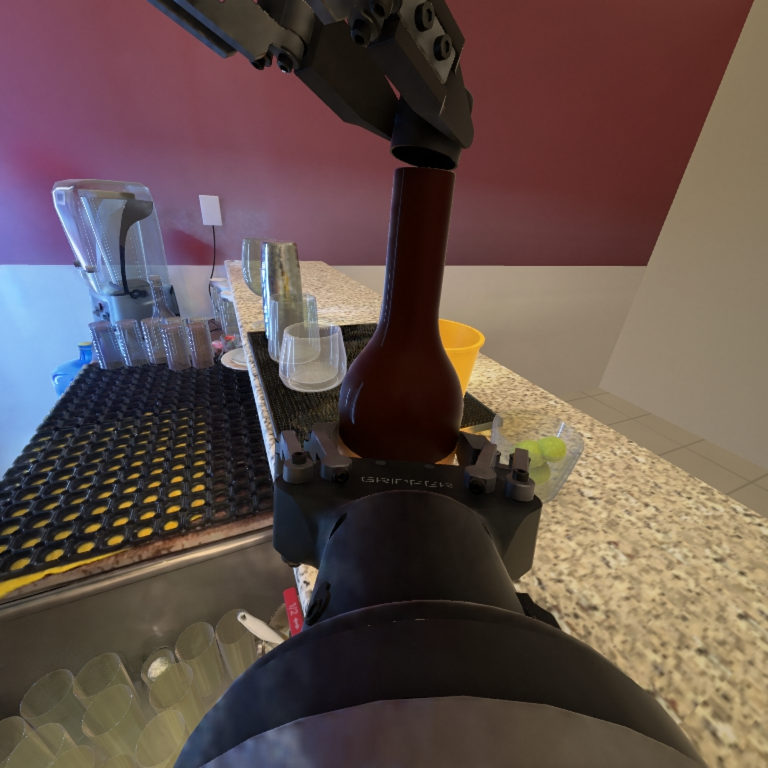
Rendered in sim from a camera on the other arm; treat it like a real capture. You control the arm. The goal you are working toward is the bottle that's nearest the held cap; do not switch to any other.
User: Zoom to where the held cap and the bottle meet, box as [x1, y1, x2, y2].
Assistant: [340, 110, 480, 250]
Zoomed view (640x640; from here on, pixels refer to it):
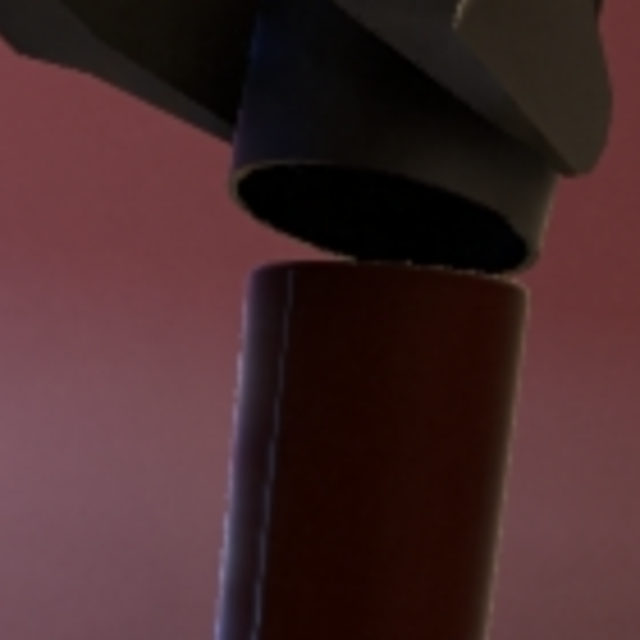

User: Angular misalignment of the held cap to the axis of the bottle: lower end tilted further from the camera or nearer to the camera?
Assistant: nearer

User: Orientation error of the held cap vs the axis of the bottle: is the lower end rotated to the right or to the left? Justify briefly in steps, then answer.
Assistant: Lower end at (382, 224)
10 mm back along its center line: (409, 103)
If it were straight, that would be at (395, 97)
The difference has a component of 14.4 px to the right
At about 10.64 px/mm, that's 14.4 / 10.64 = 1.4 mm
Its back end leans asin(1.4 / 10) = 8° that way, so its lower end points to the left
Answer: left
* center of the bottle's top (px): (388, 278)
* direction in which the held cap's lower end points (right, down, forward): [-0.21, 0.92, 0.33]
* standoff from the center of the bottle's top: 4.2 mm
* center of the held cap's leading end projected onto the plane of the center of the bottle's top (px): (377, 275)
